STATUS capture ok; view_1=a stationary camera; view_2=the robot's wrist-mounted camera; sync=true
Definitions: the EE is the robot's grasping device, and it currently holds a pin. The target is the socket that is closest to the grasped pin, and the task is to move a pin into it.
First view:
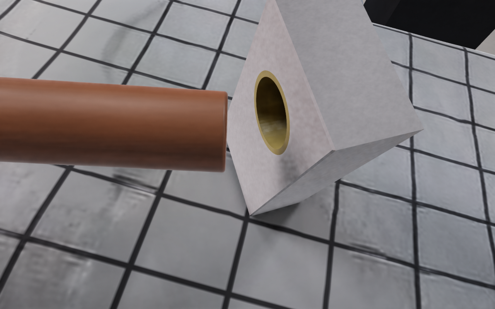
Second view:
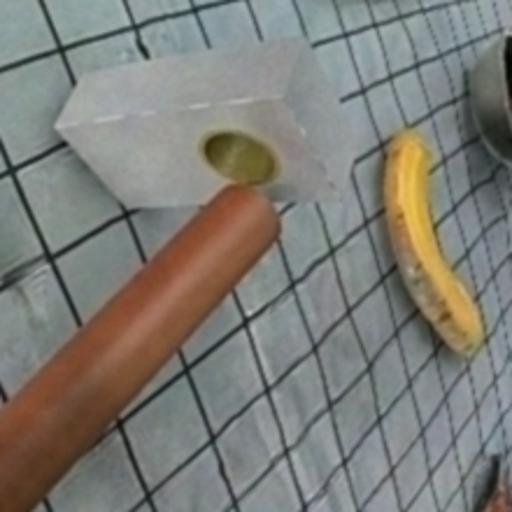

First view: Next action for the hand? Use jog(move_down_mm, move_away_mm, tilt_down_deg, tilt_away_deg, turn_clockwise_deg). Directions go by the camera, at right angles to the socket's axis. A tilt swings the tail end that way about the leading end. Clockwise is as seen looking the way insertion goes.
jog(-3.5, 9.9, 14, -15, 0)
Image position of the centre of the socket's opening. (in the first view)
(270, 113)
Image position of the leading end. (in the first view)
(227, 132)
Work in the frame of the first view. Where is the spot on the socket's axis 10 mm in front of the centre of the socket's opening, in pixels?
(244, 118)
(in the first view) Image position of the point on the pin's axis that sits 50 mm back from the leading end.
(66, 123)
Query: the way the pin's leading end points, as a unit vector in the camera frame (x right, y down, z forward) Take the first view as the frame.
[1.00, 0.05, 0.06]
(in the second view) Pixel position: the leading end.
(250, 213)
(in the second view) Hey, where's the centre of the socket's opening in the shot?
(239, 158)
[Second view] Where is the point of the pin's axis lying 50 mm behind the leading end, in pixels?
(166, 301)
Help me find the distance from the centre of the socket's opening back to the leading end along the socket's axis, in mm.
20 mm
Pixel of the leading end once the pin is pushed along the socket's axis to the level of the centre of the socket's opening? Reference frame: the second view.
(266, 169)
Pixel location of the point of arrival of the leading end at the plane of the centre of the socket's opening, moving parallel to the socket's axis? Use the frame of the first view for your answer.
(283, 121)
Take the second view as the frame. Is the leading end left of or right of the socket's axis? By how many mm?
Right, 11 mm
